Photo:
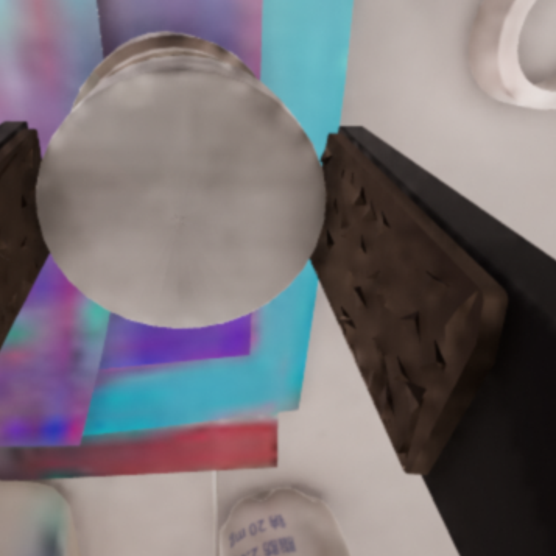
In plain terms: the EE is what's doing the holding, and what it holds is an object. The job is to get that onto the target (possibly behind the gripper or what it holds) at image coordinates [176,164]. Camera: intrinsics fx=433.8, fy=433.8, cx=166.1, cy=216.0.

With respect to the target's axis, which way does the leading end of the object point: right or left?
right

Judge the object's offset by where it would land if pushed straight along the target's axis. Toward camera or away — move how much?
2.1 mm toward the camera.

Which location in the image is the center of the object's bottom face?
(180, 184)

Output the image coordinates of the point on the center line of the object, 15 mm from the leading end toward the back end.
(178, 219)

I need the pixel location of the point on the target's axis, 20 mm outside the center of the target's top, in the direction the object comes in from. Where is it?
(184, 199)

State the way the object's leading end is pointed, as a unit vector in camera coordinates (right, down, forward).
[0.04, -0.47, 0.88]

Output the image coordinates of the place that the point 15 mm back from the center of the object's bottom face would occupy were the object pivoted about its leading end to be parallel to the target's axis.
(187, 214)

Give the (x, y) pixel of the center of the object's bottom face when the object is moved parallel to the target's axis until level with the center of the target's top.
(177, 173)
